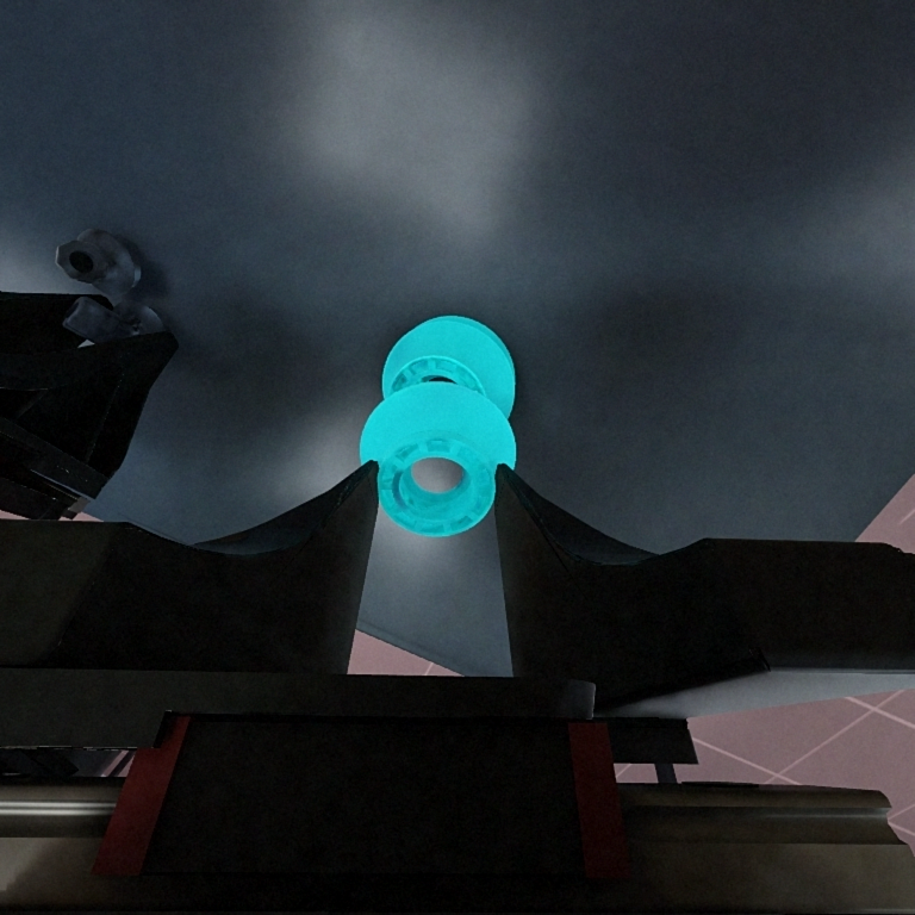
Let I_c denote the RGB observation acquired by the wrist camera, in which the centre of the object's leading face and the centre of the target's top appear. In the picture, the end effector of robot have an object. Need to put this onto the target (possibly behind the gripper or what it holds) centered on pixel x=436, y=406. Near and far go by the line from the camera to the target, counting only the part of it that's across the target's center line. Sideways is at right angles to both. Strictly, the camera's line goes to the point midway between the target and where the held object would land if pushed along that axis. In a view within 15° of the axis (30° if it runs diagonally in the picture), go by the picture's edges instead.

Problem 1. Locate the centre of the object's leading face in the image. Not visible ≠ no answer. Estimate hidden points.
(438, 455)

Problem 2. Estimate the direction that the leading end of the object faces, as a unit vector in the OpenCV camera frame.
[-0.01, -0.48, 0.88]

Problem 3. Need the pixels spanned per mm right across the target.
2.4

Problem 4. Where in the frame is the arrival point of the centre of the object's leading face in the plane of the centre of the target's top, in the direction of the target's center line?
(443, 444)

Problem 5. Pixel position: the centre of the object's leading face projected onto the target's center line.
(430, 415)

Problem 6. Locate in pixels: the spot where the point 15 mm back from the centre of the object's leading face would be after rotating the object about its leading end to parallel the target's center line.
(430, 471)

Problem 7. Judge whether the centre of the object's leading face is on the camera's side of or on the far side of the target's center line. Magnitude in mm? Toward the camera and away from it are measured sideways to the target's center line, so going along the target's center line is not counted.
13.5 mm to the far side

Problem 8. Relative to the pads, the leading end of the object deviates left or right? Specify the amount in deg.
0°

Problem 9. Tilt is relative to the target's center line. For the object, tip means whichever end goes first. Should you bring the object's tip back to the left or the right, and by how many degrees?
The right, 10°

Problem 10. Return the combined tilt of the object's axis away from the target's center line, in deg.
10

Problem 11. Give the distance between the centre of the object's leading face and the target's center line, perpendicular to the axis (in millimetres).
17.2
